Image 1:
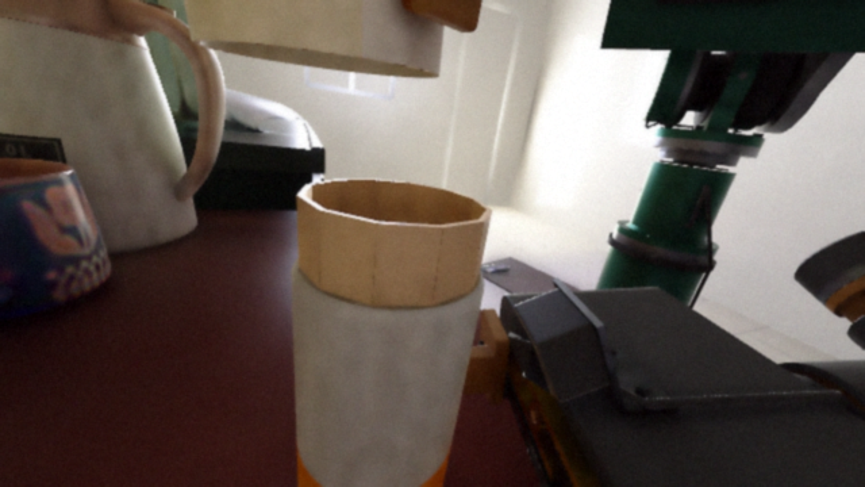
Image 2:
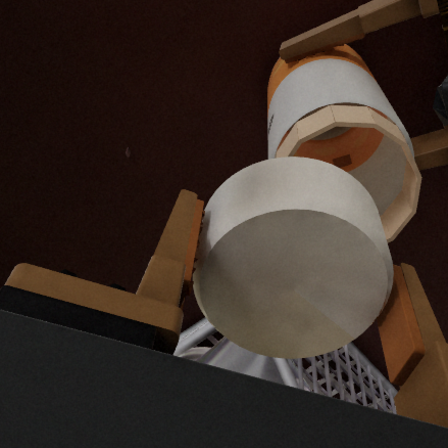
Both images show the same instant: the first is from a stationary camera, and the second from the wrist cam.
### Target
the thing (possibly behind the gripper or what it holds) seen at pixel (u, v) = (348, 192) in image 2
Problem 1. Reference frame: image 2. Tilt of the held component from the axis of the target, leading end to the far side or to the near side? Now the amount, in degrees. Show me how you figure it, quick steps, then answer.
Leading end at (291, 239)
20 mm back along its center line: (293, 282)
If it were straight, that would be at (293, 277)
The difference has a component of 5.7 px to the far side
At about 3.32 px/mm, that's 5.7 / 3.32 = 1.7 mm
Its rear end leans asin(1.7 / 20) = 5° that way, so its leading end points to the near side
Answer: near side, 5 degrees
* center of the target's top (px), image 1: (399, 197)
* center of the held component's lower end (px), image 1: (329, 63)
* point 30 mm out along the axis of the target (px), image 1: (411, 64)
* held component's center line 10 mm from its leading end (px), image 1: (327, 11)
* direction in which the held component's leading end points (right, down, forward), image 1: [-0.10, 0.90, 0.42]
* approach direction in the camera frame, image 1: [-0.13, 0.93, 0.35]
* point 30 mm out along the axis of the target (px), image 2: (360, 236)
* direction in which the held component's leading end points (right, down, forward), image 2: [-0.04, -0.57, 0.82]
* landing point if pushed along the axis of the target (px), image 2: (288, 197)
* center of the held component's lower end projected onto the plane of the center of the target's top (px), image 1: (328, 185)
